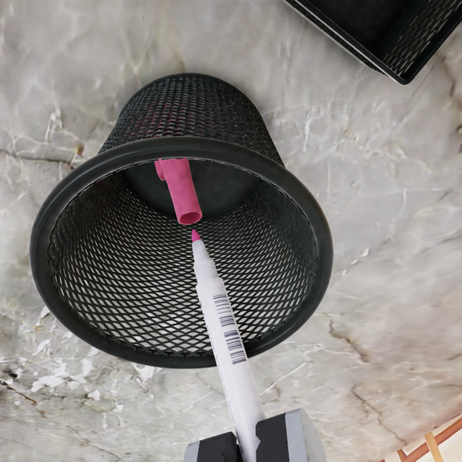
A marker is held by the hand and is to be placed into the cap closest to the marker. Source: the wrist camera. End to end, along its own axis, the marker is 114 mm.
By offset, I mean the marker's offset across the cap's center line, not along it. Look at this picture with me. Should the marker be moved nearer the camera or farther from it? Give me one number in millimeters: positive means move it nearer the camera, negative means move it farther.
-1.6 mm
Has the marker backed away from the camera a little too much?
No
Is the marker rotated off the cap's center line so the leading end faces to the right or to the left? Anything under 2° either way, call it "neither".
neither
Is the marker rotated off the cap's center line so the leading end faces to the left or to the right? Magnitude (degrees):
left, 0.4°
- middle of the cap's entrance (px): [190, 218]
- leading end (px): [193, 229]
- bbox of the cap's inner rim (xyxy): [179, 211, 200, 223]
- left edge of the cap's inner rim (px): [179, 221]
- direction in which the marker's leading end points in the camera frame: [-0.30, -0.85, 0.43]
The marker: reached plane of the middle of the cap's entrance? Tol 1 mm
no
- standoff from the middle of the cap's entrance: 6.7 mm
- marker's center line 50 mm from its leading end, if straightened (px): [228, 350]
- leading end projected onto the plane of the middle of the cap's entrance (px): [189, 216]
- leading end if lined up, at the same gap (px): [194, 231]
